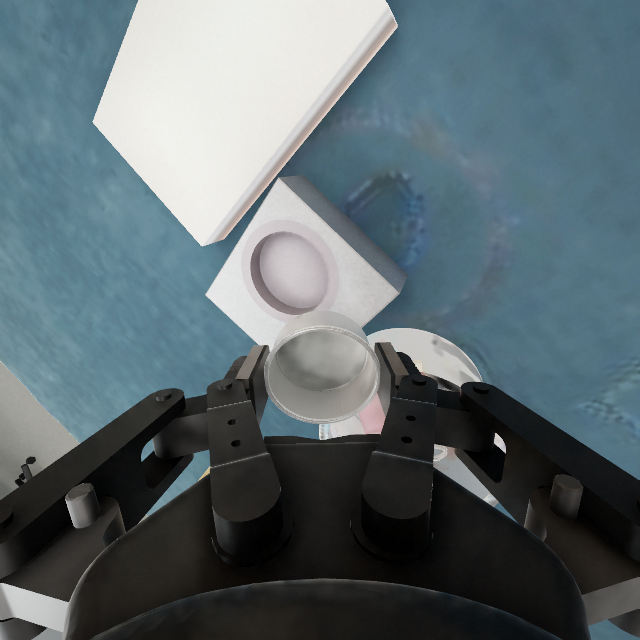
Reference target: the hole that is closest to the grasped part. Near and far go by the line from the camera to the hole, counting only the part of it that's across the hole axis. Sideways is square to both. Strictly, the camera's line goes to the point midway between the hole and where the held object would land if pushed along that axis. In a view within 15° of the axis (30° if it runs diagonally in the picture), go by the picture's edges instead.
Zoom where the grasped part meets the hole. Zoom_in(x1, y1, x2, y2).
zoom_in(220, 140, 530, 450)
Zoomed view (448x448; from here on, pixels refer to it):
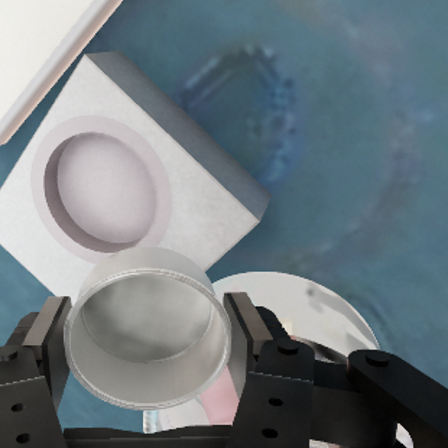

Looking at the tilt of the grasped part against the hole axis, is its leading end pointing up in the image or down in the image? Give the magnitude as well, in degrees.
up, 15°

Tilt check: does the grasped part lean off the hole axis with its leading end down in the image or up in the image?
up

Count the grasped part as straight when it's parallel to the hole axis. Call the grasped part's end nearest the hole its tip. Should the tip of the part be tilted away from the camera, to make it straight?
No

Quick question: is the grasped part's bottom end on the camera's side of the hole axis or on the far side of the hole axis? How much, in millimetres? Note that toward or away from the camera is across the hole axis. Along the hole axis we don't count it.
camera's side, 3.9 mm

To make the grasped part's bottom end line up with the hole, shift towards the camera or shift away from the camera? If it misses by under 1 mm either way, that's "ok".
away

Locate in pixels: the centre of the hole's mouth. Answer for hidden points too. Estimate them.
[98, 195]

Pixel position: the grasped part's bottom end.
[146, 308]

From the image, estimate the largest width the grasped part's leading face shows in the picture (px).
138 px

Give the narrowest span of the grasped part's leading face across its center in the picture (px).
119 px

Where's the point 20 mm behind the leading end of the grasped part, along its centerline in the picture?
[147, 342]

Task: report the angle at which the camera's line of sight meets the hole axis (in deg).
32°

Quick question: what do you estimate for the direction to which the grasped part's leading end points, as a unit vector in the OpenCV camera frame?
[-0.01, -0.43, 0.90]

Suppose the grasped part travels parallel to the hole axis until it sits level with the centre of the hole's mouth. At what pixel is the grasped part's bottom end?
[177, 265]

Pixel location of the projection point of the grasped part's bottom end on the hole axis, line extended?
[53, 225]
